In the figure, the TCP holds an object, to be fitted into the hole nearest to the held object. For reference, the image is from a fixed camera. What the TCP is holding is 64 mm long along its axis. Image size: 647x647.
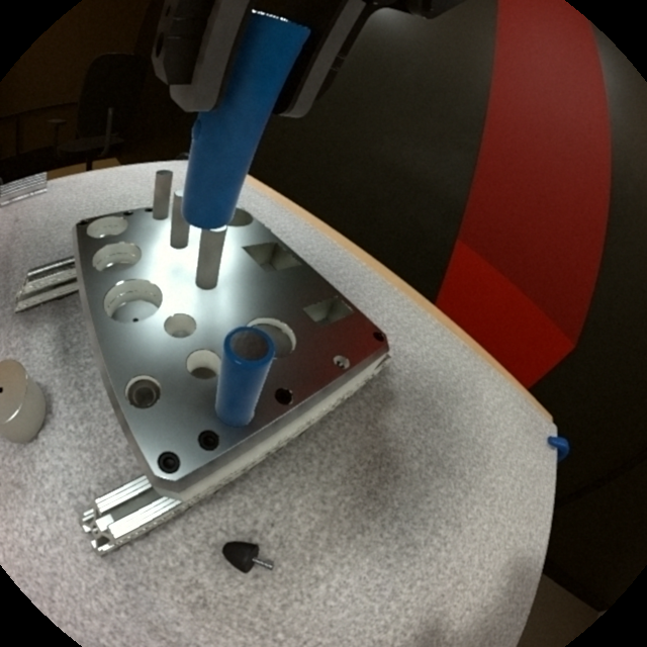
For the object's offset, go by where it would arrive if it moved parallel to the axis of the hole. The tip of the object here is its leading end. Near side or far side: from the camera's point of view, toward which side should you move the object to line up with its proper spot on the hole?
Near side
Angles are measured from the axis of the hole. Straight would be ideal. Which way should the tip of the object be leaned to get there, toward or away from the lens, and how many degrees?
Toward the lens, 15°
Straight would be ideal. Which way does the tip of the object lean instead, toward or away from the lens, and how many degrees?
Away from the lens, 15°
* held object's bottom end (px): [207, 212]
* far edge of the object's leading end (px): [210, 197]
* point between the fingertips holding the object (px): [243, 78]
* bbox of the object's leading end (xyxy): [180, 196, 232, 231]
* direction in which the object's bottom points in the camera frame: [-0.44, 0.47, 0.77]
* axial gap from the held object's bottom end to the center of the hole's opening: 80.1 mm
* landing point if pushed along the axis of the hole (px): [194, 357]
